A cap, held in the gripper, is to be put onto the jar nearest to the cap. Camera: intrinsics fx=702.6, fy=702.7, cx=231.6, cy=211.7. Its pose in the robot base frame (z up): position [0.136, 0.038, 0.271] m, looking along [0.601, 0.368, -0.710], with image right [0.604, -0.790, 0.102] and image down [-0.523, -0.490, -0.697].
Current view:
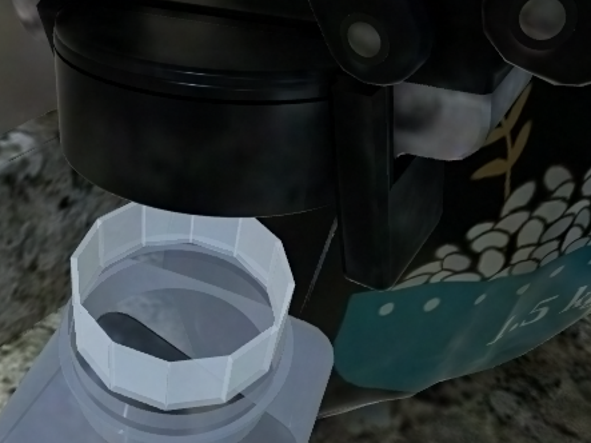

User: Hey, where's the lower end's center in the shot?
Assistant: (223,140)

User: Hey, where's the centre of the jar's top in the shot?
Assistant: (183,271)

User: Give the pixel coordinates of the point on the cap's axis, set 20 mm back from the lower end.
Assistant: (229,20)

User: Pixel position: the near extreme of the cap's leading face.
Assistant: (216,219)

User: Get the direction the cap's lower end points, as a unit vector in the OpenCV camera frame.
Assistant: [-0.06, 0.87, 0.49]

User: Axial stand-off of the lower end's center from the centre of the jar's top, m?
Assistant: 0.0388 m

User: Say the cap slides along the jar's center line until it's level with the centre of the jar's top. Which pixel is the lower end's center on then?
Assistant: (205,284)

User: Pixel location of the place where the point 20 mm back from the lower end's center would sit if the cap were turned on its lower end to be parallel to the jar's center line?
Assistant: (236,35)

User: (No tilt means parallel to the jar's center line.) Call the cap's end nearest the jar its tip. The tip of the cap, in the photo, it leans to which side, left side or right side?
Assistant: right

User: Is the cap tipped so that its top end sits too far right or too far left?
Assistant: left

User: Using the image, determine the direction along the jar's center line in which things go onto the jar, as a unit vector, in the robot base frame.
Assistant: [0.00, 0.00, -1.00]

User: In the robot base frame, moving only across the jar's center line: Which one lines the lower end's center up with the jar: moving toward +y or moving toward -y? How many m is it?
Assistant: +y, 0.0059 m

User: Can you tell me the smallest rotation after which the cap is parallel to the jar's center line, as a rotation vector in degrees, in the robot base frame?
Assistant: [12, -11, 0]

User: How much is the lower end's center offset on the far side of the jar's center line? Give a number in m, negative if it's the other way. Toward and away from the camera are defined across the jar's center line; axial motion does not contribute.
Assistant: -0.0031

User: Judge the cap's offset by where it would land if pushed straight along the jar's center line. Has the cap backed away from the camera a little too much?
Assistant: No

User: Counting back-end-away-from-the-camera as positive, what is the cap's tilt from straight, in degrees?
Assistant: 16 degrees

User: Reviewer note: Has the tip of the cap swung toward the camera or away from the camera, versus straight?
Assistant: The tip has swung 16° toward the camera.
